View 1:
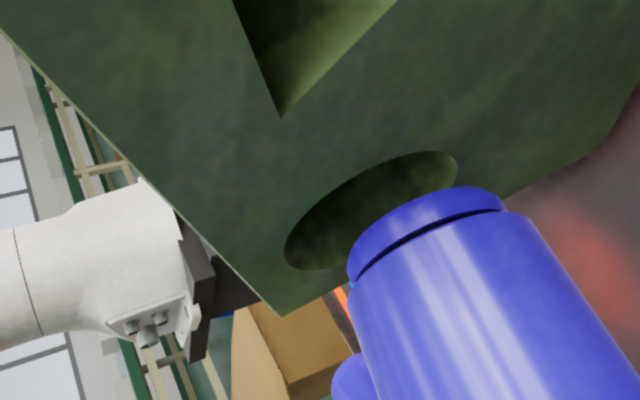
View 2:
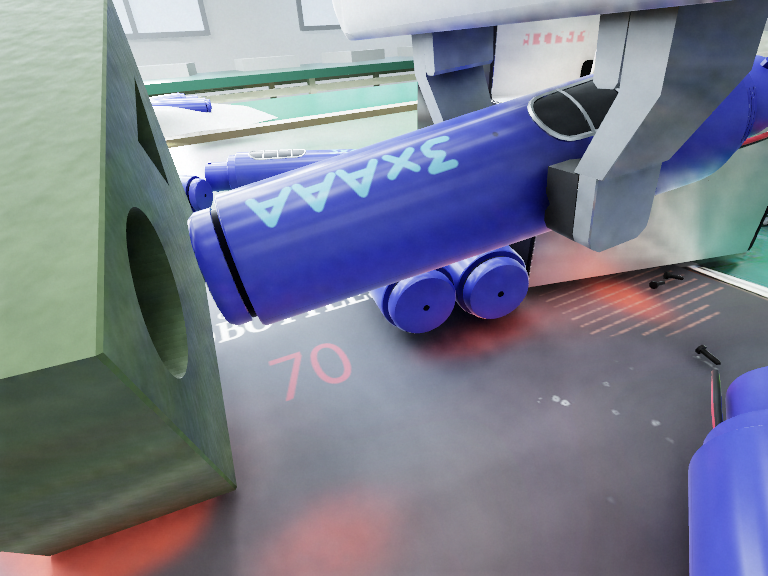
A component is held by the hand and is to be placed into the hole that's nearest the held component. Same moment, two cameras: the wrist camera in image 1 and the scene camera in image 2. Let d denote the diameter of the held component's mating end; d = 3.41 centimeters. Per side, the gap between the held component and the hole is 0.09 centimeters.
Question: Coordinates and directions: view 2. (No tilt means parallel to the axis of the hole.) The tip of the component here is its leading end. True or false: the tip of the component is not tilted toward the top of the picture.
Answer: True
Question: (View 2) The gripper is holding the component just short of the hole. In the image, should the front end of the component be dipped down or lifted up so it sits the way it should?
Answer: up
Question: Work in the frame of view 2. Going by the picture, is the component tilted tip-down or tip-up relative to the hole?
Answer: tip-down
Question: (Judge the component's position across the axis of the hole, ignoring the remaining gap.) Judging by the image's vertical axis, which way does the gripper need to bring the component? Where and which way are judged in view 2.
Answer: Down
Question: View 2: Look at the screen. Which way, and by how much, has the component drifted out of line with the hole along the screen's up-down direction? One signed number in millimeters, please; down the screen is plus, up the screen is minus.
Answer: -2 mm
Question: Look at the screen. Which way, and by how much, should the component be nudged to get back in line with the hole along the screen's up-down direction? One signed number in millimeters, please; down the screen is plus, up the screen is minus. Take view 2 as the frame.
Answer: +2 mm
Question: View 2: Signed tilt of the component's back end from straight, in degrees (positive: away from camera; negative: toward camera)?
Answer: -2°
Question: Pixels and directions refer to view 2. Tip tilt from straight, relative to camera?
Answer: 2° away from the camera.
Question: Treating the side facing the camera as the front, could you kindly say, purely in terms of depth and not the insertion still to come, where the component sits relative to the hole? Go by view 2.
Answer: Behind it
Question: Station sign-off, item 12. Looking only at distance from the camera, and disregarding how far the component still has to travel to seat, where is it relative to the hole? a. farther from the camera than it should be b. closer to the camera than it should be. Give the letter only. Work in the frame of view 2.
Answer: a
